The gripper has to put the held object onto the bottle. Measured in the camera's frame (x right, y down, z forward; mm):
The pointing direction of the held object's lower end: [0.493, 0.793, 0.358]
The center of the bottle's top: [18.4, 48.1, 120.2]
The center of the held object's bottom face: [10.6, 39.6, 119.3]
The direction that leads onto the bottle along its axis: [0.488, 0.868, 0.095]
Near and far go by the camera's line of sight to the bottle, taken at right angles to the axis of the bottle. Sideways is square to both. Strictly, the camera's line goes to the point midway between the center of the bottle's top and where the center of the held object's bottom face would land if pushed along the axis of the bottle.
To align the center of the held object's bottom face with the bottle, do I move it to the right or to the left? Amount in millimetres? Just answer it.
Right, 2.6 mm
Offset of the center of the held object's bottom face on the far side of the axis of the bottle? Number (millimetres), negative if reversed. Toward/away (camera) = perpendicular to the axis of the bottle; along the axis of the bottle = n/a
0.4
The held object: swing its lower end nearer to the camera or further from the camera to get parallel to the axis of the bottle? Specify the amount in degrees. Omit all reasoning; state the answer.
Nearer, 15 degrees
